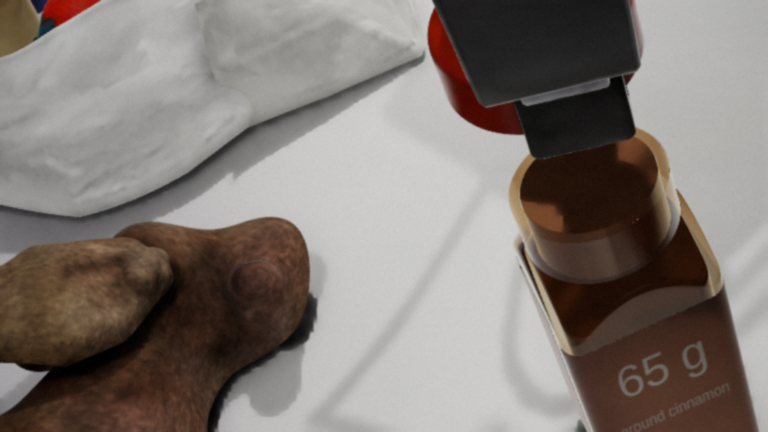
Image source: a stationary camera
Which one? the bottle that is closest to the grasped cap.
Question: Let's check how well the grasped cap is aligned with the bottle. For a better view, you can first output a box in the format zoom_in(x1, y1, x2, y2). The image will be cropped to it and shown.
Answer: zoom_in(388, 0, 768, 380)
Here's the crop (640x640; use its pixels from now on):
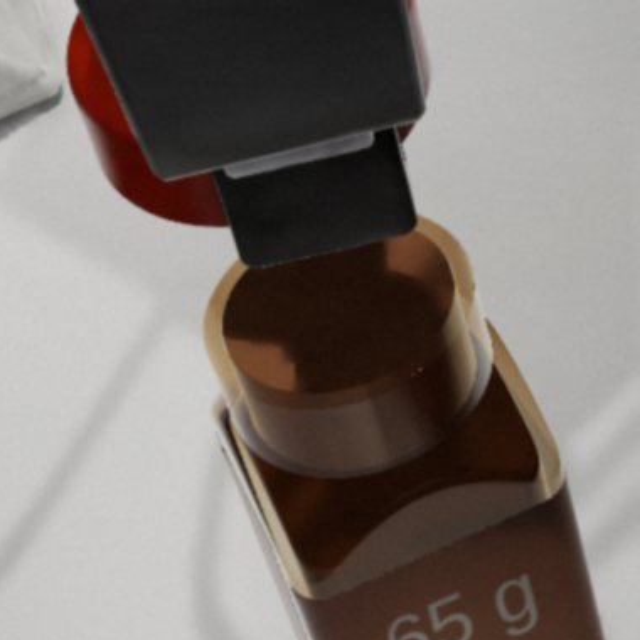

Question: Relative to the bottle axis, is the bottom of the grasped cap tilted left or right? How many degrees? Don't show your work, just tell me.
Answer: 0°

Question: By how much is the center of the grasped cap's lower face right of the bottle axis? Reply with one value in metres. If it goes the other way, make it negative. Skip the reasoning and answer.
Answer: -0.0014

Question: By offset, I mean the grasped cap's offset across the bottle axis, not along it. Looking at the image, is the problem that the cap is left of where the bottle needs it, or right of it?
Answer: It's left of it.

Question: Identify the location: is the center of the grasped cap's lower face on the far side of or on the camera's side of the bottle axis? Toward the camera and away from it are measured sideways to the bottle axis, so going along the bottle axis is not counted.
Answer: Far side

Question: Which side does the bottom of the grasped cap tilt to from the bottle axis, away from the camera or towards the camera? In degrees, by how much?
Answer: Away, 5°

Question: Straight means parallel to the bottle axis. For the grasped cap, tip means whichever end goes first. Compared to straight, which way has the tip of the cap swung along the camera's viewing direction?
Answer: Away from the camera

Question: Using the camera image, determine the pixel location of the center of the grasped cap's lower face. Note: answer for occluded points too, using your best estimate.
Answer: [259, 98]

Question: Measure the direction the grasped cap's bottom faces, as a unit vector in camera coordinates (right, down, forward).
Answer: [0.31, 0.61, 0.73]

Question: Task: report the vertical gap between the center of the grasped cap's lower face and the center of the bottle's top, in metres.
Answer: 0.0359 m

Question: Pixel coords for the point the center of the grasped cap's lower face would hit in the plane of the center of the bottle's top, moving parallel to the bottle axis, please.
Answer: [321, 290]

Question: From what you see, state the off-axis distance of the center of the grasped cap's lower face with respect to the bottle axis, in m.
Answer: 0.0036 m
